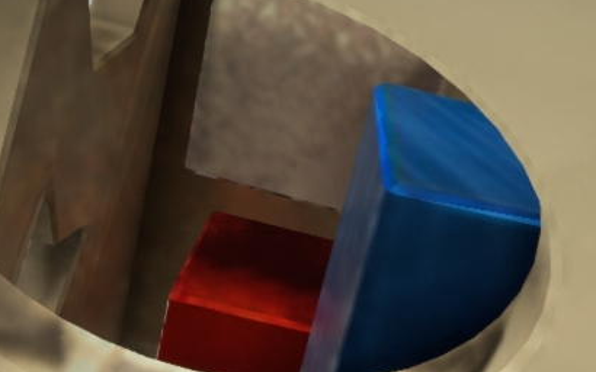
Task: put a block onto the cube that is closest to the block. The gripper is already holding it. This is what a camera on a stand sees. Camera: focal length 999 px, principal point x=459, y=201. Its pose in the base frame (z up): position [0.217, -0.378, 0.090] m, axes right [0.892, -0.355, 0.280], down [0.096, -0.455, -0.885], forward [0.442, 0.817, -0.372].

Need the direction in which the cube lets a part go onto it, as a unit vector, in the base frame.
[0.00, 0.00, -1.00]
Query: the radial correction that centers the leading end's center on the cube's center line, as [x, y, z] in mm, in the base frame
[-0.3, 0.0, 0.0]
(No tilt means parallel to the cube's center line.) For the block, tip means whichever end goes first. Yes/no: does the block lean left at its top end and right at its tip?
yes
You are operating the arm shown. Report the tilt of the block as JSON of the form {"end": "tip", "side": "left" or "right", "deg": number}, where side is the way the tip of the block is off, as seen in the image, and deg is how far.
{"end": "tip", "side": "right", "deg": 2}
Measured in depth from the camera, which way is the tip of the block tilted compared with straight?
Toward the camera
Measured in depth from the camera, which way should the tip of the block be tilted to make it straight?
Away from the camera
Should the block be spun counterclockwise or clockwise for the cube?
Counterclockwise
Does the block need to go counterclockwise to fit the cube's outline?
Yes
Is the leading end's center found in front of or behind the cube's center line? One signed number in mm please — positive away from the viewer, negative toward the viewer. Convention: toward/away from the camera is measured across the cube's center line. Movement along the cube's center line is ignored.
0
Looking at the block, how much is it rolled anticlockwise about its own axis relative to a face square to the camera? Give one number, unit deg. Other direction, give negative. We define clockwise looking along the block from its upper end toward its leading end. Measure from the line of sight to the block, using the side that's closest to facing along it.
-8
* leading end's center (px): x=316, y=169
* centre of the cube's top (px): x=289, y=270
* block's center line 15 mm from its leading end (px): x=339, y=67
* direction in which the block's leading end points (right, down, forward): [-0.25, 0.91, 0.32]
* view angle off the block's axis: 71 deg
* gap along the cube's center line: 17 mm
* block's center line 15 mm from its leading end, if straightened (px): x=341, y=70
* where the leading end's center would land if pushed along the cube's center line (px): x=290, y=271
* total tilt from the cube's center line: 4 deg
